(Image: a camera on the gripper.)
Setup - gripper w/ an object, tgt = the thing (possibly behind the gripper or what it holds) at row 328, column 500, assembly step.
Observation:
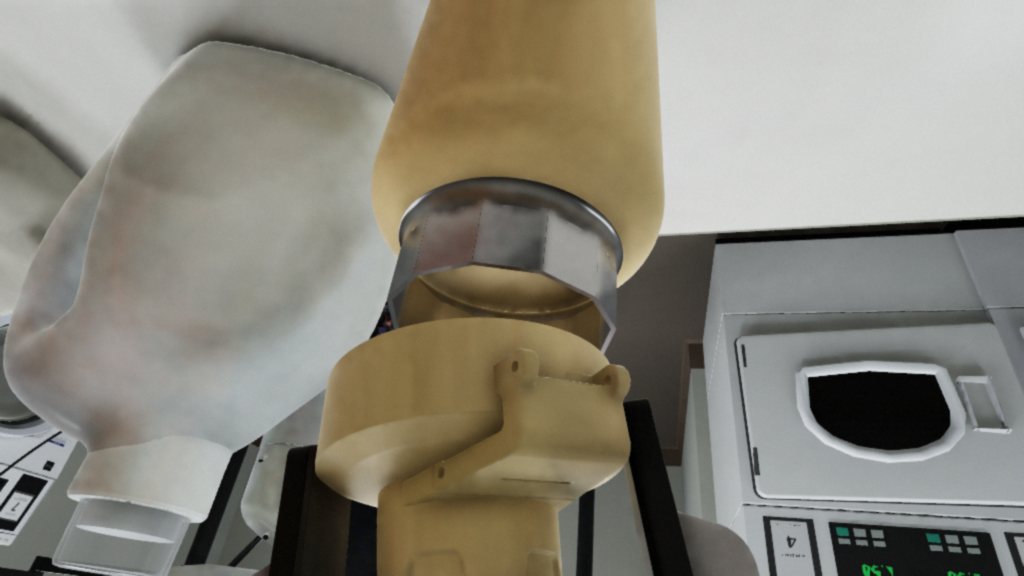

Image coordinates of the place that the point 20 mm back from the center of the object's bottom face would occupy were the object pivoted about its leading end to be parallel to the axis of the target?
[460, 475]

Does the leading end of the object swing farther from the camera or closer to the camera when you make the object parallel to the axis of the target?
Closer

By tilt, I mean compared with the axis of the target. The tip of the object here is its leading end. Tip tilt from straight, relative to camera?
4° away from the camera.

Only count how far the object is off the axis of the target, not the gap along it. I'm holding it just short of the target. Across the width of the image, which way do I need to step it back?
To the right.

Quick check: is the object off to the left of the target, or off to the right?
It's off to the left.

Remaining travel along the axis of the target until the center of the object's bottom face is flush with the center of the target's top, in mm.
22 mm

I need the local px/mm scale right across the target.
3.6

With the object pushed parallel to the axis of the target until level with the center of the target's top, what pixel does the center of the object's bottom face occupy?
[484, 317]

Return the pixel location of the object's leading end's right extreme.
[609, 391]

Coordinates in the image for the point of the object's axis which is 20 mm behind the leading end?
[474, 474]

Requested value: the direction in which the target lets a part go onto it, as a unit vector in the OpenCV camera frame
[0.11, -0.84, 0.53]

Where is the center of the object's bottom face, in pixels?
[473, 392]

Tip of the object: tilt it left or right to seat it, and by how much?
Right by 9°

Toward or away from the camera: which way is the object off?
Toward the camera

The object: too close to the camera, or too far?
Too close

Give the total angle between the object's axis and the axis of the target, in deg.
10
